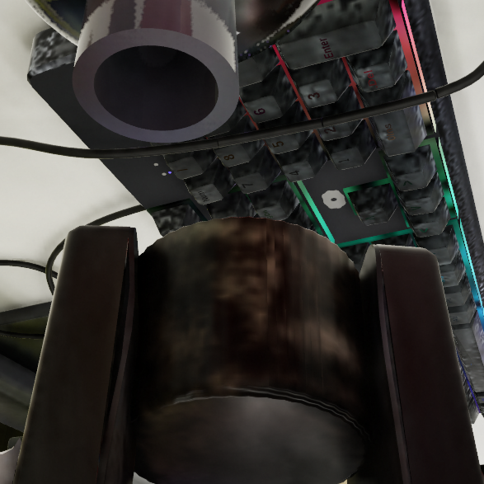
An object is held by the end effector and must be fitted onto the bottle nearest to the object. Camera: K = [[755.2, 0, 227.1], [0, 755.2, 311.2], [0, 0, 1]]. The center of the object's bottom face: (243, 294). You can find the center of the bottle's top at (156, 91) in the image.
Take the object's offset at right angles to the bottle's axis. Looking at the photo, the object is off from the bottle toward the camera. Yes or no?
Yes
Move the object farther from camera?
Yes
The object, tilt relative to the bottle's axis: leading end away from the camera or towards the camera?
Away
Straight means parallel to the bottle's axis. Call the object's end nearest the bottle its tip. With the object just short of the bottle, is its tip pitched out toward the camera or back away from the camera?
Back away from the camera
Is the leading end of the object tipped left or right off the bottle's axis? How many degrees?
Right, 0.9°
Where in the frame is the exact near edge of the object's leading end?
(254, 213)
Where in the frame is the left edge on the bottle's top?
(72, 86)
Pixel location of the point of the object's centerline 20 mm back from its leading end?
(241, 452)
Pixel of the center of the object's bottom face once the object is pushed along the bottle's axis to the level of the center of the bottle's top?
(245, 90)
